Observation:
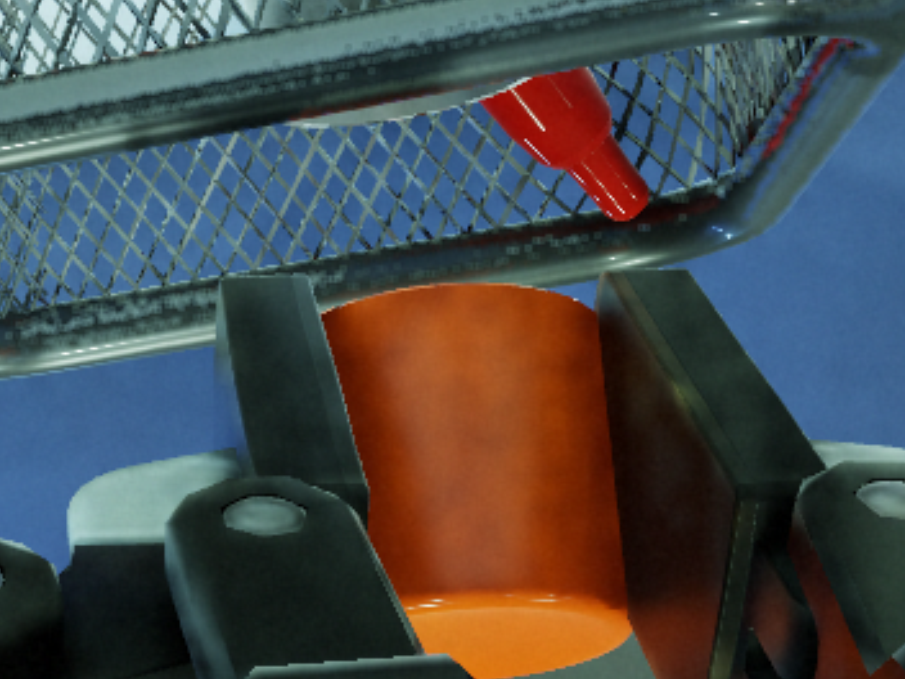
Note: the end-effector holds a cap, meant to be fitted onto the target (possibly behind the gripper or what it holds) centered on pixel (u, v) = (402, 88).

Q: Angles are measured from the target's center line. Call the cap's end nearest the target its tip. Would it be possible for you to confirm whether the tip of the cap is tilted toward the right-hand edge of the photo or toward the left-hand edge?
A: It is tilted toward the right-hand edge.
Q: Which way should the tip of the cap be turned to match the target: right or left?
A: Left
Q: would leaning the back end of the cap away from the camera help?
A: yes
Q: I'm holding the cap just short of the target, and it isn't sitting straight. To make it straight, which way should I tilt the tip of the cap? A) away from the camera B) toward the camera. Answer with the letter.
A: B
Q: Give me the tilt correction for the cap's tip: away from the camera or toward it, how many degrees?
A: Toward the camera, 15°
